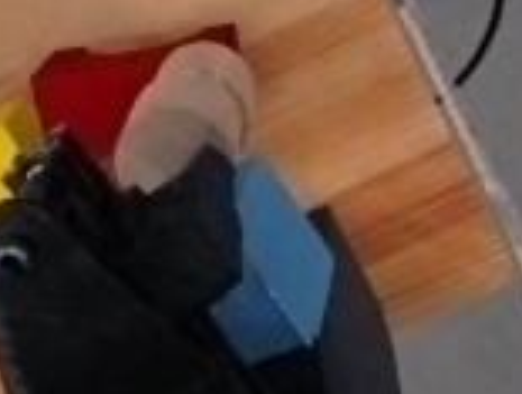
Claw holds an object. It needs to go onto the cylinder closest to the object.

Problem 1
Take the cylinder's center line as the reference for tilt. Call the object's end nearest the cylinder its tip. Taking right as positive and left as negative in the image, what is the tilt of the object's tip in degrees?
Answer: 7°
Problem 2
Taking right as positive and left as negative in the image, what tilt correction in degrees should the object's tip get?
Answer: -7°
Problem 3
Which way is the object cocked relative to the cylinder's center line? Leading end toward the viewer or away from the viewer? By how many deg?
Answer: 11° toward
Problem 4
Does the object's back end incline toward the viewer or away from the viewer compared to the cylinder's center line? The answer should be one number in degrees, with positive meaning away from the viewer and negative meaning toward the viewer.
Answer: 11
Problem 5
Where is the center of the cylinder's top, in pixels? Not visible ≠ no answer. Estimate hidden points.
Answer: (173, 164)
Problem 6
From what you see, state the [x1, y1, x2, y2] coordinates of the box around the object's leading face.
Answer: [148, 148, 335, 303]
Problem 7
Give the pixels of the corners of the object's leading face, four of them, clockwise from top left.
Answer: (148, 201), (259, 148), (335, 257), (224, 303)
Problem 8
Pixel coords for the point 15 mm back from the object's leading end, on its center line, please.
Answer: (225, 273)
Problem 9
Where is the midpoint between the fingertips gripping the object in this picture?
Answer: (226, 254)
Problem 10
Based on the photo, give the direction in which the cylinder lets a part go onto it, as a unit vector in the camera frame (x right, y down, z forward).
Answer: [0.01, -0.26, 0.97]
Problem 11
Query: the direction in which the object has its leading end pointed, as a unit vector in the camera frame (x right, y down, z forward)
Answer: [0.16, -0.41, 0.90]
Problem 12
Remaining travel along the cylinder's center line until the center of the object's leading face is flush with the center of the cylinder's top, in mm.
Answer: 24.2 mm
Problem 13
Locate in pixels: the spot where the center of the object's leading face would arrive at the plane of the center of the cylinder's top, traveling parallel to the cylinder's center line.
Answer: (247, 183)
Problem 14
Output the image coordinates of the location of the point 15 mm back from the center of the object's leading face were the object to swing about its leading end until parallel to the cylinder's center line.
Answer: (236, 263)
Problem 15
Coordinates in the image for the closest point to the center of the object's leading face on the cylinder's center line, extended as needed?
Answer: (159, 207)
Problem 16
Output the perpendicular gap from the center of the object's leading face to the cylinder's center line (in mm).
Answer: 18.1
